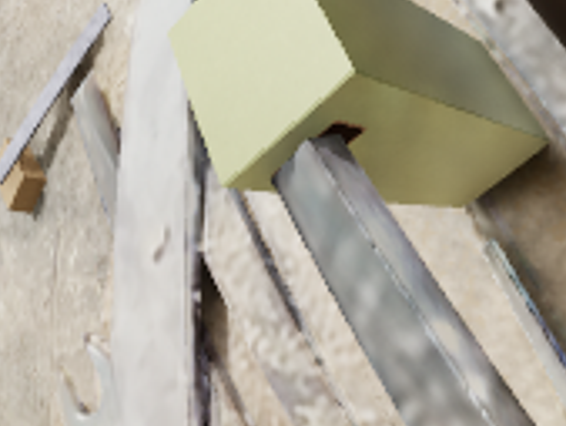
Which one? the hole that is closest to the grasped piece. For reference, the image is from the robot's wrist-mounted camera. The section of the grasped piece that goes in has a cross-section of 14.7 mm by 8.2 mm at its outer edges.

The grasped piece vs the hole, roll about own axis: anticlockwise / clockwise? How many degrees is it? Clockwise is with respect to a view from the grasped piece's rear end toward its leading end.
anticlockwise, 16°
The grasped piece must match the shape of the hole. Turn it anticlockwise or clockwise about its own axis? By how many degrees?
clockwise, 16°
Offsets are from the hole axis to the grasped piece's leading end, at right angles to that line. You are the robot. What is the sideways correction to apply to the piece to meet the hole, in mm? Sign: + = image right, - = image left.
+3.0 mm
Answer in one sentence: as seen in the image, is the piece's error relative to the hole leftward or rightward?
Its error is leftward.
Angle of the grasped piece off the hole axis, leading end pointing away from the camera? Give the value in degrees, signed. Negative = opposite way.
-2
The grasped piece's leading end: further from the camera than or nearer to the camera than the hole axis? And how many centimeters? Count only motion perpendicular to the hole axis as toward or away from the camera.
nearer, 0.35 cm
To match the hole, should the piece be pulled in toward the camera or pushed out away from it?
Pushed out
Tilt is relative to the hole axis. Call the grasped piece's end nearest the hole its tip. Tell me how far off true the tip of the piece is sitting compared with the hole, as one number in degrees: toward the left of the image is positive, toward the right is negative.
5°
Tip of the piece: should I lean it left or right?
Right.
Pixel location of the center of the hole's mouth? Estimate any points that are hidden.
(320, 151)
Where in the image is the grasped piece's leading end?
(302, 154)
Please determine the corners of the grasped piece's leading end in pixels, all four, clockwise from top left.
(302, 132), (337, 128), (302, 173), (268, 179)
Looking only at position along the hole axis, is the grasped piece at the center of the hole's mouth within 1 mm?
yes
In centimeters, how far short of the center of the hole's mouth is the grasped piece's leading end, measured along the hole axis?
0.07 cm
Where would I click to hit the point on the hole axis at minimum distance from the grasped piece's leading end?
(321, 154)
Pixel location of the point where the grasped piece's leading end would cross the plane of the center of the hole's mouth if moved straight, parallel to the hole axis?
(301, 151)
